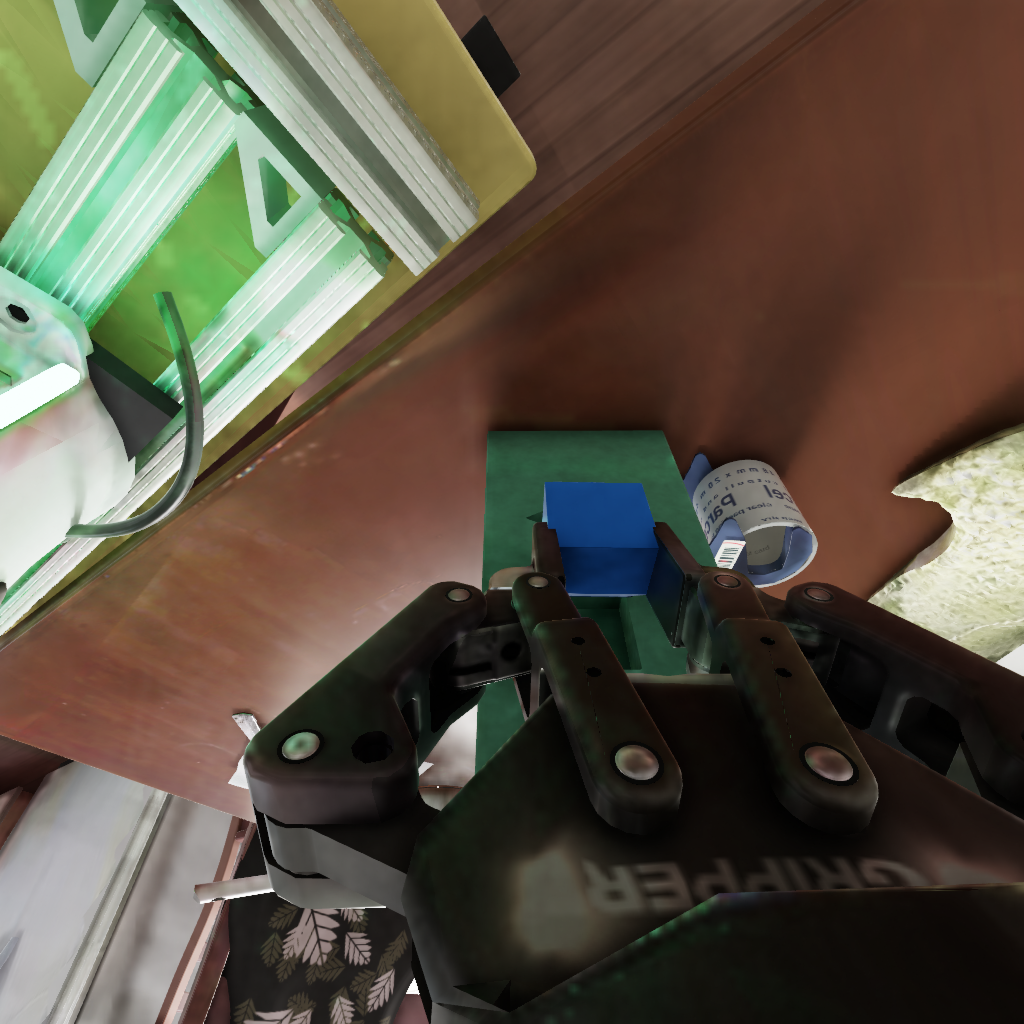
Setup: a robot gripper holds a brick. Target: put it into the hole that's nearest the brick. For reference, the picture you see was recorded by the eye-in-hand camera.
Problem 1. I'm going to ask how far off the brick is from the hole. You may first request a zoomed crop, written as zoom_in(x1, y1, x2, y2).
zoom_in(460, 460, 710, 710)
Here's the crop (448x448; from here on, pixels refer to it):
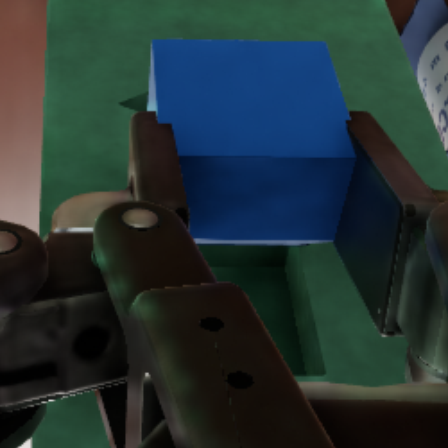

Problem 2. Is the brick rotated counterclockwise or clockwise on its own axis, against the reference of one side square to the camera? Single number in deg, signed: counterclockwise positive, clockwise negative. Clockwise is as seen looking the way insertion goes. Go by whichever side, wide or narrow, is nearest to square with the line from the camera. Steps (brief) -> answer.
Across its leading end, its midline runs from [160, 192] to [308, 194]
Square to the camera, that would run from [161, 182] to [309, 205]
So it's rolled about 12° counterclockwise
Answer: 12

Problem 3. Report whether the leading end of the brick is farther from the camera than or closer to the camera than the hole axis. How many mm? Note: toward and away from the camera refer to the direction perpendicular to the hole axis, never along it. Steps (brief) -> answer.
Leading end at [234, 193], hole at [217, 295]
Gap along the axis ≈ 26.3 mm
Pushed straight in, it lands at [221, 281]
Its miss has a component of 15.1 px farther from the camera
Scale that way ≈ 3.97 px/mm
Offset = 15.1 / 3.97 = 3.8 mm
Answer: Farther, 3.8 mm

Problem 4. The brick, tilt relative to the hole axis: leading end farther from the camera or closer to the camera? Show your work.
Leading end at [234, 193]
20 mm back along its center line: [247, 110]
If it were straight, that would be at [246, 115]
The difference has a component of 4.4 px farther from the camera
At about 3.88 px/mm, that's 4.4 / 3.88 = 1.1 mm
Its back end leans asin(1.1 / 20) = 3° that way, so its leading end points closer to the camera
Answer: Closer

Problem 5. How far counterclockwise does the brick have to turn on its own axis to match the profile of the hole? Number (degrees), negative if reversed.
1

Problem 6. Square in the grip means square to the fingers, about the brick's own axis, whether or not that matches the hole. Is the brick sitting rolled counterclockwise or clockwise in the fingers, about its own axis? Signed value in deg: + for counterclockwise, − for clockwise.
-1

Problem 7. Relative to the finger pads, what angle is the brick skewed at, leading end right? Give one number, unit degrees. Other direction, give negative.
1

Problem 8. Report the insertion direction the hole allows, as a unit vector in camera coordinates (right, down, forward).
[0.00, 0.75, 0.66]

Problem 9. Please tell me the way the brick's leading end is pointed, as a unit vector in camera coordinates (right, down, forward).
[-0.01, 0.78, 0.62]

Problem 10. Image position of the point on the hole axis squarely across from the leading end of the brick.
[230, 208]

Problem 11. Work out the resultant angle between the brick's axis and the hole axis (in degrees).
3°

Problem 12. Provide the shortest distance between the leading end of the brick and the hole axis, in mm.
3.8 mm
